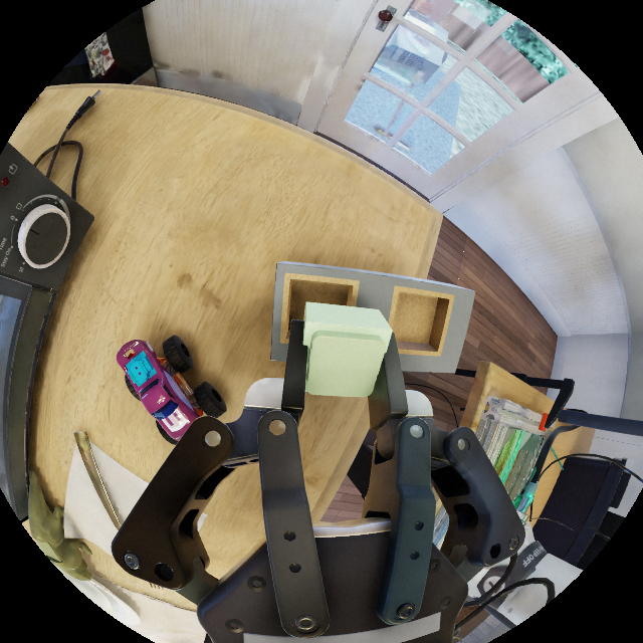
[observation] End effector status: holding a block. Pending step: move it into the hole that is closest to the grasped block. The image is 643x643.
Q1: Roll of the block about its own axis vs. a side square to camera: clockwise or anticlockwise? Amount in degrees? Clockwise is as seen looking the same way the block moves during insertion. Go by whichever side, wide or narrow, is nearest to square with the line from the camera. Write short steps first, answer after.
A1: Across its leading end, its midline runs from (301,335) to (371,341)
Square to the camera, that would run from (303,346) to (372,330)
So it's rolled about 21° clockwise
Final answer: clockwise, 21°
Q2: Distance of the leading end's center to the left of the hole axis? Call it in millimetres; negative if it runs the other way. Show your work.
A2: Leading end at (337,338), hole at (318,312)
Gap along the axis ≈ 21.6 mm
Pushed straight in, it lands at (334,324)
Its miss has a component of 13.5 px to the right
Scale that way ≈ 1.91 px/mm
Offset = 13.5 / 1.91 = 7.1 mm
Final answer: -7.1
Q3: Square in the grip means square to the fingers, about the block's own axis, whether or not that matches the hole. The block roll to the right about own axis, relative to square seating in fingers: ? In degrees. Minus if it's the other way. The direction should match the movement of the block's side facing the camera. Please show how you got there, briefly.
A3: Across its leading end, its midline runs from (301,335) to (371,341)
Square in the fingers, that would run from (302,334) to (371,341)
So it's rolled about 1° to the left
Final answer: -1
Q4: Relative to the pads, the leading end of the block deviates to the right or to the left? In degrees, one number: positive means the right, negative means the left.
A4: 0
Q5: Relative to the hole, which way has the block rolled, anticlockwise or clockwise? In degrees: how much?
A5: clockwise, 1°
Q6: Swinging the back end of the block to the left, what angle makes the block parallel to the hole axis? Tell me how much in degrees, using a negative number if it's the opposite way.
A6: 0
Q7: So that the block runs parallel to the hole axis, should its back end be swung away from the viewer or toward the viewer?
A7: toward
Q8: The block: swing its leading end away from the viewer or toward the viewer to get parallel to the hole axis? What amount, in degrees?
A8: away, 10°
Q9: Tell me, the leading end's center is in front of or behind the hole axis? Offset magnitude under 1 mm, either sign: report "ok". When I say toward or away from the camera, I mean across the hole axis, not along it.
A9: behind
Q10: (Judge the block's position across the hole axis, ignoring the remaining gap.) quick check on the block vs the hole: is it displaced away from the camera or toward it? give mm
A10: away from the camera, 7.7 mm
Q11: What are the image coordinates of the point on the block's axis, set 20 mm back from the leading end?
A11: (343,364)
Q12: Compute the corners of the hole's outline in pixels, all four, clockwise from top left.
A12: (290,278), (353,285), (345,344), (285,338)
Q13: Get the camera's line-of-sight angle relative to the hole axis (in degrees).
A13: 14°
